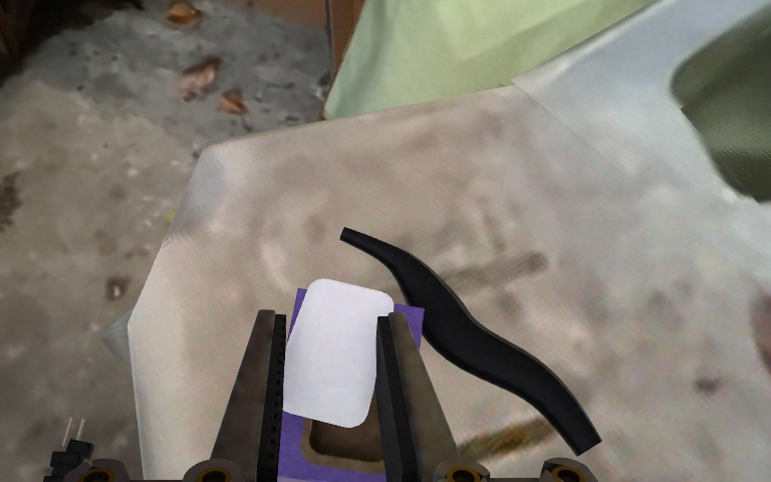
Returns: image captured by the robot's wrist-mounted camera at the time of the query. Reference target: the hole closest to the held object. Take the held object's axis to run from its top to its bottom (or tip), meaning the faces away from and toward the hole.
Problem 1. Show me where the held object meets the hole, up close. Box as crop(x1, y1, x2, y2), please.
crop(140, 182, 440, 482)
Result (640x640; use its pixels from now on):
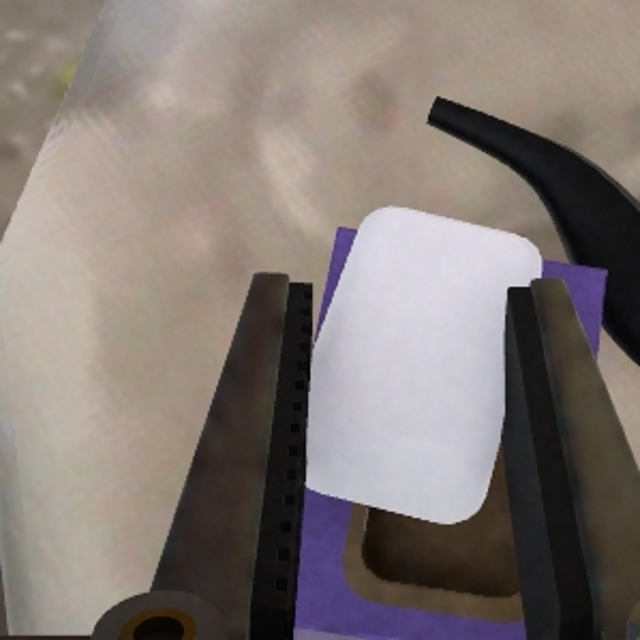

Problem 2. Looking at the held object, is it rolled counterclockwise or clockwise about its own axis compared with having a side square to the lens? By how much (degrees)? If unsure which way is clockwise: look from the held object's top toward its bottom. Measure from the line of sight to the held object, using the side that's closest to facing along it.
10° clockwise

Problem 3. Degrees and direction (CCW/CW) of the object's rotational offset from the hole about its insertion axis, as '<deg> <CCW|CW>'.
6 CW

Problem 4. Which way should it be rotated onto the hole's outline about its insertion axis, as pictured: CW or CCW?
CCW

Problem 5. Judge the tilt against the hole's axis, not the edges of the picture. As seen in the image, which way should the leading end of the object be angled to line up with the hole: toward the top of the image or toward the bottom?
top

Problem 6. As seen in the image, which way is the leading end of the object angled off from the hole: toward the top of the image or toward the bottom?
bottom
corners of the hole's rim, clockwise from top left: (400, 323), (561, 349), (529, 603), (354, 576)

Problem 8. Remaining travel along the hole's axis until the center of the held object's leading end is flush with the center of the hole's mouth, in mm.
Can't tell exactly when looking along the axis: about 21 to 46 mm. A side view would help.
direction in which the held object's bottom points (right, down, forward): [-0.11, 0.66, 0.74]
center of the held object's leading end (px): (417, 388)

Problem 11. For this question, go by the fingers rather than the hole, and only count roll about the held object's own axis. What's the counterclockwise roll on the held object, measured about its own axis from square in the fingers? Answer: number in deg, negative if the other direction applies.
-15
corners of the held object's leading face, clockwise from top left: (370, 259), (533, 298), (471, 536), (286, 490)

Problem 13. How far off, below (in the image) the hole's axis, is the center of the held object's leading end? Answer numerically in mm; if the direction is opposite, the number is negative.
-0.7
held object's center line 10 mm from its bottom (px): (421, 348)

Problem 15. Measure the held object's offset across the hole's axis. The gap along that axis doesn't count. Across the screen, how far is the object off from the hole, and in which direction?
8.4 mm to the left
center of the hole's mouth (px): (462, 457)

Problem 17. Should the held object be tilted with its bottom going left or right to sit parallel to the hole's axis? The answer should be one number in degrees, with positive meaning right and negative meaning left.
0
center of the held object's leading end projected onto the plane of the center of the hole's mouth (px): (409, 452)
